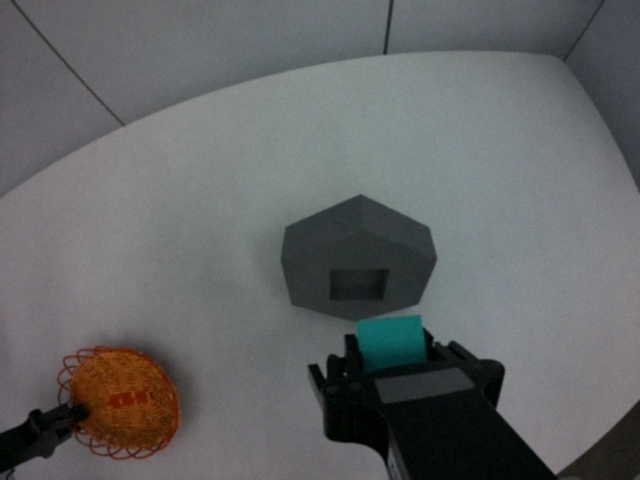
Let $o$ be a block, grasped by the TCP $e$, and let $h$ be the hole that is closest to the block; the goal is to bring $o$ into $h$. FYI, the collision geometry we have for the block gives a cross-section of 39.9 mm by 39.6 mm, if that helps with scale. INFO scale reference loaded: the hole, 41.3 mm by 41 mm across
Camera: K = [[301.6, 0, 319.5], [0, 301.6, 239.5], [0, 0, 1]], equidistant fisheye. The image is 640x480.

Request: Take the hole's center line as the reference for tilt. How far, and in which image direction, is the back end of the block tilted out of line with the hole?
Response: 2° to the right
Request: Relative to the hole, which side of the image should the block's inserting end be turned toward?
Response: Right
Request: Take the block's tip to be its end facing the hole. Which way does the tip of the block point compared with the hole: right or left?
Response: Left
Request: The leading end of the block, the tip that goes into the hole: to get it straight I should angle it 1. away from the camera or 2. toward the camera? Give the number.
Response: 1
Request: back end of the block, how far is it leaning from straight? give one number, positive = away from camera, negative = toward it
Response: +13°
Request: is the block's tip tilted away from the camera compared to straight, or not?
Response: no
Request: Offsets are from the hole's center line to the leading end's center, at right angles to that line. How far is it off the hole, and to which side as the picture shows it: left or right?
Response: 17.5 mm to the right
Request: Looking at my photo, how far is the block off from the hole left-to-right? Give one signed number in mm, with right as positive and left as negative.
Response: +17.5 mm
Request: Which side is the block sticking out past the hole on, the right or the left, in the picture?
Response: right
